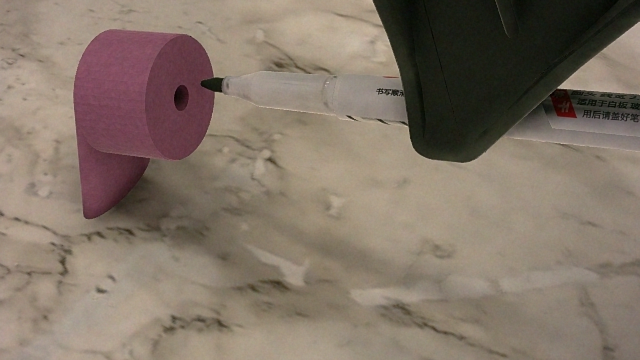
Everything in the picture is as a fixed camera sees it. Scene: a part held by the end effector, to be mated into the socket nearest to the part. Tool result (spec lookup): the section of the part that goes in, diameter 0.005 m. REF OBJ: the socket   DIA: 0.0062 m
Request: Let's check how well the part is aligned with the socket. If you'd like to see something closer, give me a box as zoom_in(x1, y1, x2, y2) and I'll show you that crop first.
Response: zoom_in(160, 0, 340, 180)
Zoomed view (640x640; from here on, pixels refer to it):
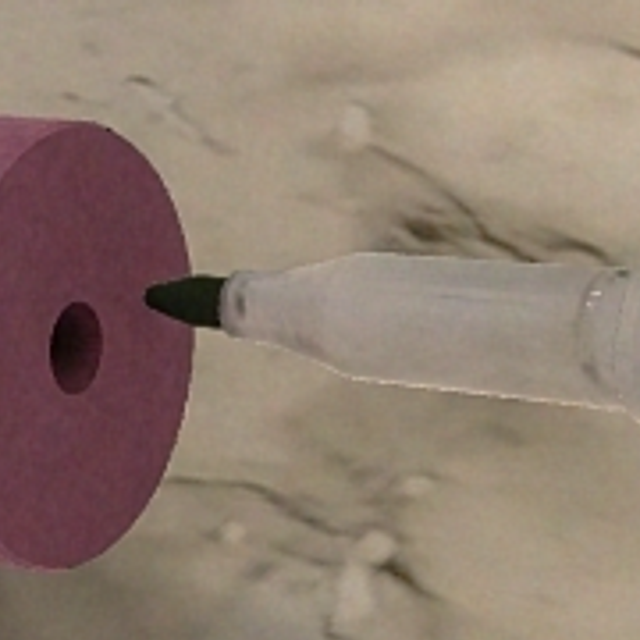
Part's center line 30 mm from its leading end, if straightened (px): [555, 334]
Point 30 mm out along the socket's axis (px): [476, 388]
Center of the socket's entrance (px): [76, 348]

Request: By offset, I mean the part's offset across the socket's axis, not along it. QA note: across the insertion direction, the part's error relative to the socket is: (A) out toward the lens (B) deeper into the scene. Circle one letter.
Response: A

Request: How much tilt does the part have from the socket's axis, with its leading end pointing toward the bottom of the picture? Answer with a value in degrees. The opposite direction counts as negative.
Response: +0.1
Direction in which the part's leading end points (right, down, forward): [-0.89, -0.11, 0.45]
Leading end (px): [145, 296]
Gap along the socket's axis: 6 mm

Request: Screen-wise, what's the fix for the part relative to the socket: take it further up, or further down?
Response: Take it further down on the screen.
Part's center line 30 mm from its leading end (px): [555, 333]
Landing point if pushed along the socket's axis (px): [66, 288]

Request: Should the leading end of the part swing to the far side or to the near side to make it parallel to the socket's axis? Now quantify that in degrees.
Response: Near side, 0.2 degrees
